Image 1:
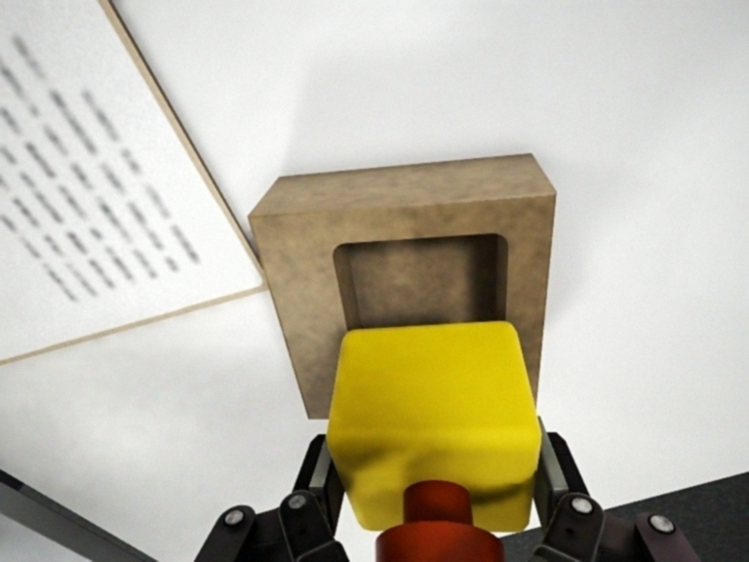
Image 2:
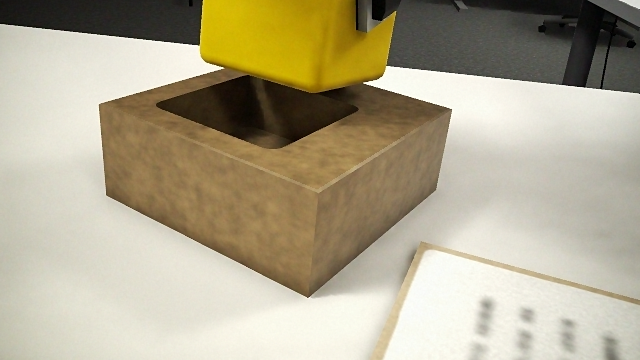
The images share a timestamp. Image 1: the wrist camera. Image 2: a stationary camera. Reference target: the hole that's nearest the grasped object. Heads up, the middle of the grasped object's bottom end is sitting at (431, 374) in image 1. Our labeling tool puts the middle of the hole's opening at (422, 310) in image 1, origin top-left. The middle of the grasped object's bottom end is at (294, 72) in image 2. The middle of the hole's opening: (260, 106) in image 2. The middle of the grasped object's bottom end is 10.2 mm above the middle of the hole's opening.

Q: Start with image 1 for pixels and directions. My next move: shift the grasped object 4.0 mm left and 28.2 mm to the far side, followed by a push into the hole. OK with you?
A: No. That move goes the wrong way. Swing the grasped object's tail end 7° to the near side, pivoting on its leading end. Shift the grasped object 4.0 mm left and 28.2 mm to the near side. Then slide it straight in.
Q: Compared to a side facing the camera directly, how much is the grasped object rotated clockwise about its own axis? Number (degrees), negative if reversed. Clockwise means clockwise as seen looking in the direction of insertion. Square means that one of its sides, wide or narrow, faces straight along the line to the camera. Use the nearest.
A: -3
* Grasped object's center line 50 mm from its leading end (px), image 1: (436, 482)
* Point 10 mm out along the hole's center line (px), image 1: (422, 324)
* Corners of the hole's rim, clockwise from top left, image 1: (330, 244), (508, 232), (503, 367), (355, 371)
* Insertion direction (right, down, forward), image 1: [0.10, -0.54, 0.84]
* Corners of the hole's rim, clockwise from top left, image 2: (149, 104), (251, 73), (363, 108), (273, 151)
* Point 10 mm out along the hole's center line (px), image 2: (261, 86)
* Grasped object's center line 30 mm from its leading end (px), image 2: (302, 10)
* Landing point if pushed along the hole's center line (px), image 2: (292, 91)
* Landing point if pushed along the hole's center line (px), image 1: (431, 358)
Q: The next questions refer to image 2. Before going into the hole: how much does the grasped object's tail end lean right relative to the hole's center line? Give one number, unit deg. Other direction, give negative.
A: 3
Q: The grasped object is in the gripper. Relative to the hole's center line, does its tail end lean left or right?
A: Right
